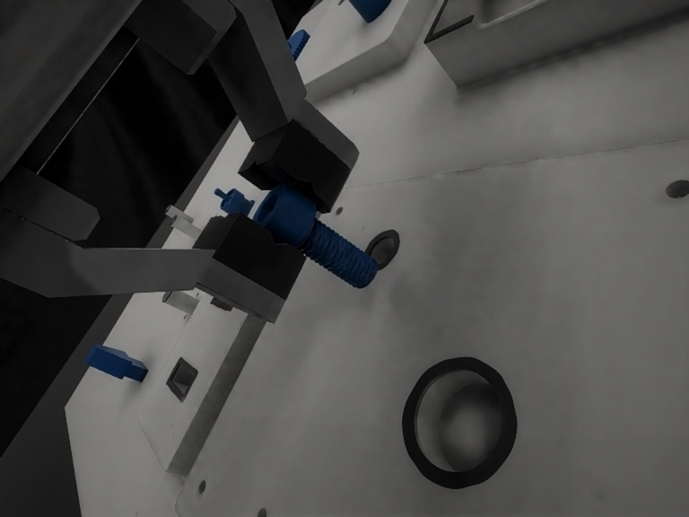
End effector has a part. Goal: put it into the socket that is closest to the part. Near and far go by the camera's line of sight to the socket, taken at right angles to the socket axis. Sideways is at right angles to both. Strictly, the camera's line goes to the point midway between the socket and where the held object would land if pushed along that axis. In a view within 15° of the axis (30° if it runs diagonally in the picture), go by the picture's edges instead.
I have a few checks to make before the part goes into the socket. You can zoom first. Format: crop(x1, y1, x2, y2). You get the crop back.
crop(220, 210, 460, 450)
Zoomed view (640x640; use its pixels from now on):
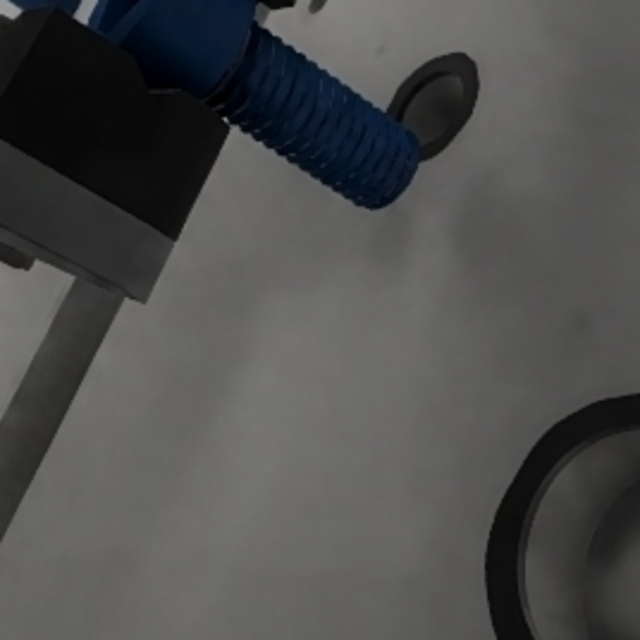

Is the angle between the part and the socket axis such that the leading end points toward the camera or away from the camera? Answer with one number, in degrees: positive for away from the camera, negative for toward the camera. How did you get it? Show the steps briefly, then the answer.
Leading end at (388, 171)
20 mm back along its center line: (210, 52)
If it were straight, that would be at (220, 52)
The difference has a component of 9.3 px away from the camera
At about 5.57 px/mm, that's 9.3 / 5.57 = 1.7 mm
Its tail end leans asin(1.7 / 20) = 5° that way, so its leading end points toward the camera
Answer: -5

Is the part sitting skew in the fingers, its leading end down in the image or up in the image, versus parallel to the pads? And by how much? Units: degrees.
0 deg

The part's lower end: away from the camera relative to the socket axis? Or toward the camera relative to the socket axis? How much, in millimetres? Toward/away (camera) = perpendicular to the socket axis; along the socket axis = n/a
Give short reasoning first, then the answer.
Leading end at (388, 171), socket at (428, 108)
Gap along the axis ≈ 7.6 mm
Pushed straight in, it lands at (442, 209)
Its miss has a component of 71.1 px toward the camera
Scale that way ≈ 6.46 px/mm
Offset = 71.1 / 6.46 = 11.0 mm
Answer: Toward, 11.0 mm
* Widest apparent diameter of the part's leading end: 93 px
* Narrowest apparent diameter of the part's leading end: 49 px
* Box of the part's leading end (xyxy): [356, 131, 421, 212]
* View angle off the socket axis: 54 deg
